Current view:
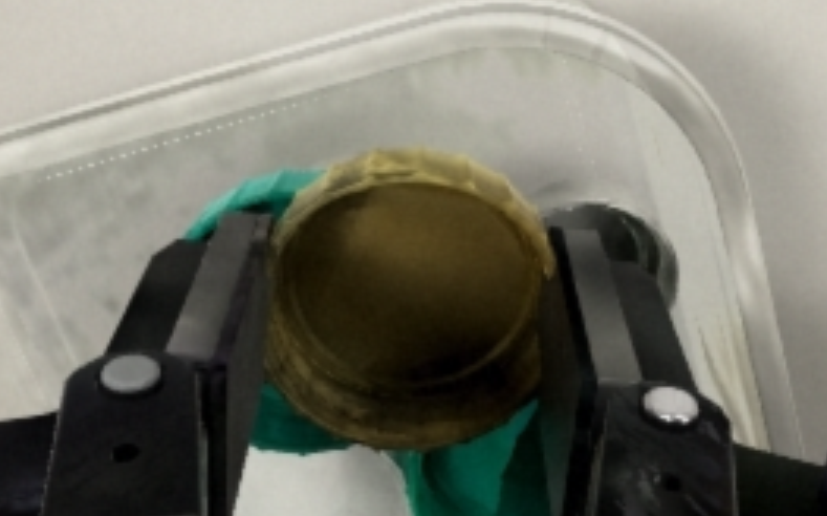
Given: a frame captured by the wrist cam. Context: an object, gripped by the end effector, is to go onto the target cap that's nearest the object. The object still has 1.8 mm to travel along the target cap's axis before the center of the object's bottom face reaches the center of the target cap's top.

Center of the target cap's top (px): (297, 328)
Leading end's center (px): (411, 278)
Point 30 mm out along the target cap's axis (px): (265, 453)
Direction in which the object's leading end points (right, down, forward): [-0.04, -0.36, 0.93]
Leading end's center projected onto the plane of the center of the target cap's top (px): (411, 272)
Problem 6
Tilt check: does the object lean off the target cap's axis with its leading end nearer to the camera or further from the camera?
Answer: Nearer
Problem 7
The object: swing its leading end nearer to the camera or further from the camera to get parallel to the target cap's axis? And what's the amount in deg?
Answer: 3 degrees further
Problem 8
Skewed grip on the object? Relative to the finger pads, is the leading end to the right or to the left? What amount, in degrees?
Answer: 0 degrees
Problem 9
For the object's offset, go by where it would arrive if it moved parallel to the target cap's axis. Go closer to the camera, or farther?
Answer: Farther.
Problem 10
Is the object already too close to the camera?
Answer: Yes
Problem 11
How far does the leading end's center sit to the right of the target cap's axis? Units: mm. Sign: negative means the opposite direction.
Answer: +14.2
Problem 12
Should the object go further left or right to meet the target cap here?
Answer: left
